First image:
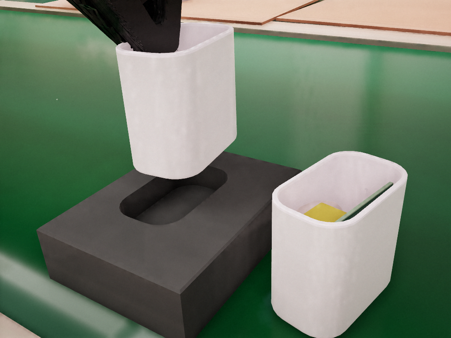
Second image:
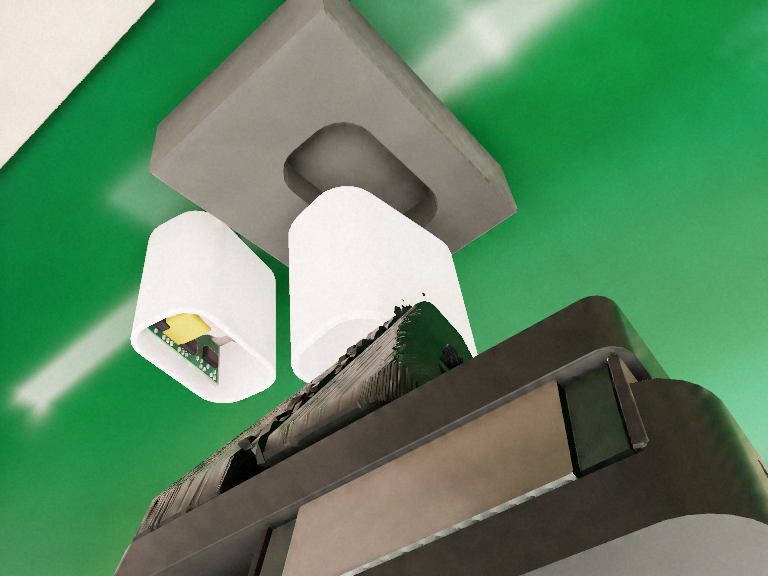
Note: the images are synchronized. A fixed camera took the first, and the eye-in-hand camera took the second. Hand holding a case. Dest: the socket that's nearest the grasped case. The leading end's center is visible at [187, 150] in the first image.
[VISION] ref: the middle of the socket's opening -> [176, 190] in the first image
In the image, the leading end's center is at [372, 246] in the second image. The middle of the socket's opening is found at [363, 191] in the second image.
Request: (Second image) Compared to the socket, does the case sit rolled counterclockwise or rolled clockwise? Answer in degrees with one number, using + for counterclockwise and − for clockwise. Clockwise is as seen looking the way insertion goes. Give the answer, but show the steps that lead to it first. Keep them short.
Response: Across its leading end, its midline runs from [339, 274] to [407, 215]
Matched to the socket, that would run from [335, 272] to [411, 218]
So it's rolled about 7° counterclockwise
Answer: 7
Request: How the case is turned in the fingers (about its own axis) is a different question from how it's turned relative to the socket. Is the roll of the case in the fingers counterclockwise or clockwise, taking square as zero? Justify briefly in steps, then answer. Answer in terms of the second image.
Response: Across its leading end, its midline runs from [339, 274] to [407, 215]
Square in the fingers, that would run from [334, 271] to [412, 219]
So it's rolled about 8° counterclockwise
Answer: Counterclockwise
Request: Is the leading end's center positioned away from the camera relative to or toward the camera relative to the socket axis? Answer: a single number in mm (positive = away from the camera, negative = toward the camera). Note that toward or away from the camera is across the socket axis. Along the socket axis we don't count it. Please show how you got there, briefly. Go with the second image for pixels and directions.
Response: The second image: leading end at [372, 246], socket at [363, 191]
The first image: leading end at [187, 150], socket at [176, 190]
Let g be the gap along the axis, d the offset away from the second image's camera, and s the offset to the right in the second image
s ≈ 0.2 mm
In the second image it looks 14.6 mm out along the axis: 0.62 g + 0.78 d = 14.6
In the first image it looks 6.0 mm across the axis (right is positive): 0.97 d - 0.25 s = 6.0
Solving: g = 15.7 mm, d = 6.2 mm
Answer: 6.2
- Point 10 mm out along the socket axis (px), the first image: [173, 167]
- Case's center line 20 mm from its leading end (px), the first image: [183, 99]
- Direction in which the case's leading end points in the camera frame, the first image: [0.04, 0.88, 0.48]
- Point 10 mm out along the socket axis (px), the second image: [366, 214]
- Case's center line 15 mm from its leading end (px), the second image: [378, 286]
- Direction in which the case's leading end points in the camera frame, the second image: [-0.11, -0.72, 0.69]
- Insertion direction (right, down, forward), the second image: [-0.11, -0.72, 0.69]
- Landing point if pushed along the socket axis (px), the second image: [366, 208]
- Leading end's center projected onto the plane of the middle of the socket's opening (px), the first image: [191, 186]
